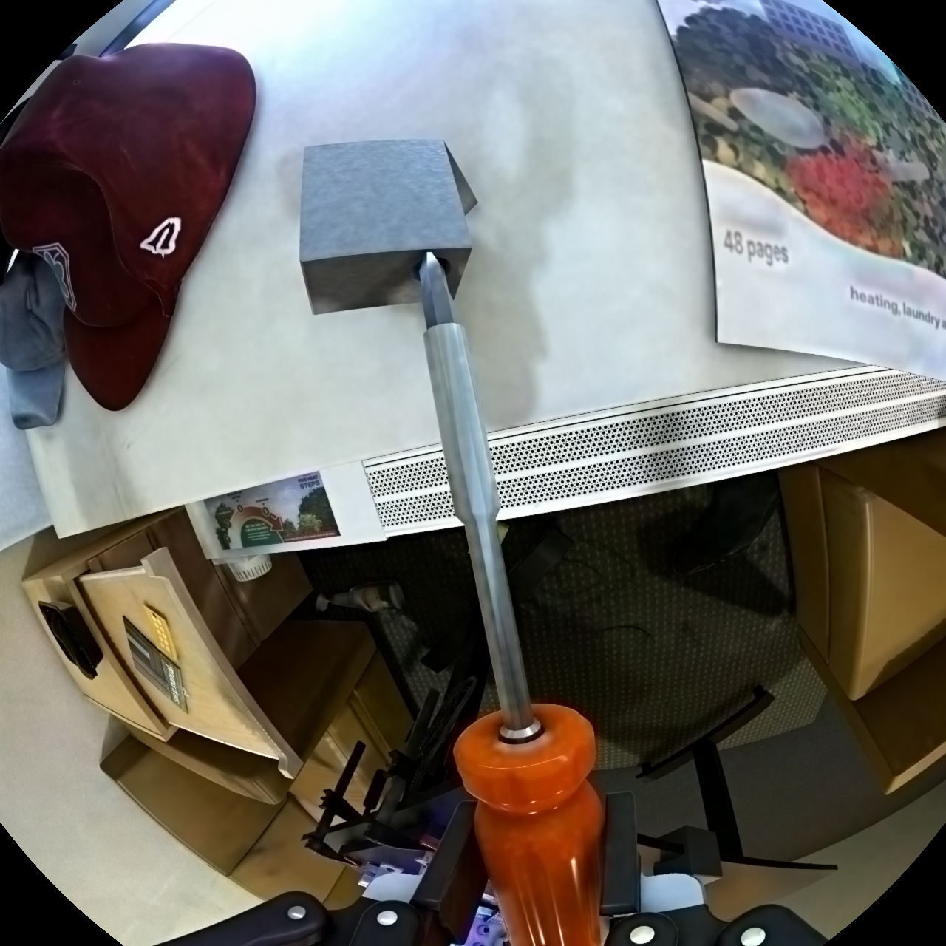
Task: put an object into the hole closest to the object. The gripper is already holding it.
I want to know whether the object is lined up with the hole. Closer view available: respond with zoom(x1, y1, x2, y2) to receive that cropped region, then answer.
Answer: zoom(310, 160, 550, 400)
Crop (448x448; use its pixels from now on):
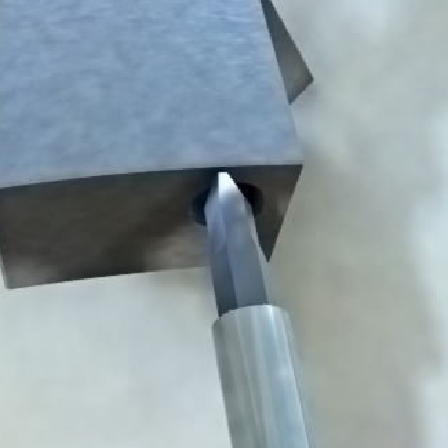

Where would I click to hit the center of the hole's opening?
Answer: x=227, y=206

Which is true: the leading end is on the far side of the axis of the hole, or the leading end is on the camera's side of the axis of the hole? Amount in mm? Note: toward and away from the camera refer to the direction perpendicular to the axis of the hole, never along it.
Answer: camera's side, 8 mm

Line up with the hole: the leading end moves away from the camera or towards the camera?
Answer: away

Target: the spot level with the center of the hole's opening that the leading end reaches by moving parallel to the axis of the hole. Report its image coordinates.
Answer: x=220, y=168

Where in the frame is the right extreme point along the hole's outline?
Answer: x=265, y=198

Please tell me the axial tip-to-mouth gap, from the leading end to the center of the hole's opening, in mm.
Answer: 1 mm

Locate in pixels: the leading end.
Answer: x=222, y=176

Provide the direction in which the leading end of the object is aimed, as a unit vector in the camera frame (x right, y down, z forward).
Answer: [-0.19, -0.98, 0.12]

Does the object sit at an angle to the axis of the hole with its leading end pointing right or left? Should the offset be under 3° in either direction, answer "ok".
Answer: ok

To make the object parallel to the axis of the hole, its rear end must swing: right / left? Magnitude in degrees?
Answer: 0°

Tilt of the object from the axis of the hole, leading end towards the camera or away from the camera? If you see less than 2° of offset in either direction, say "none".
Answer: none

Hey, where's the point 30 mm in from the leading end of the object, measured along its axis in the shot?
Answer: x=262, y=391

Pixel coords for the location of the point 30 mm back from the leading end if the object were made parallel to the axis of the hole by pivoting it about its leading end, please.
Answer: x=264, y=391
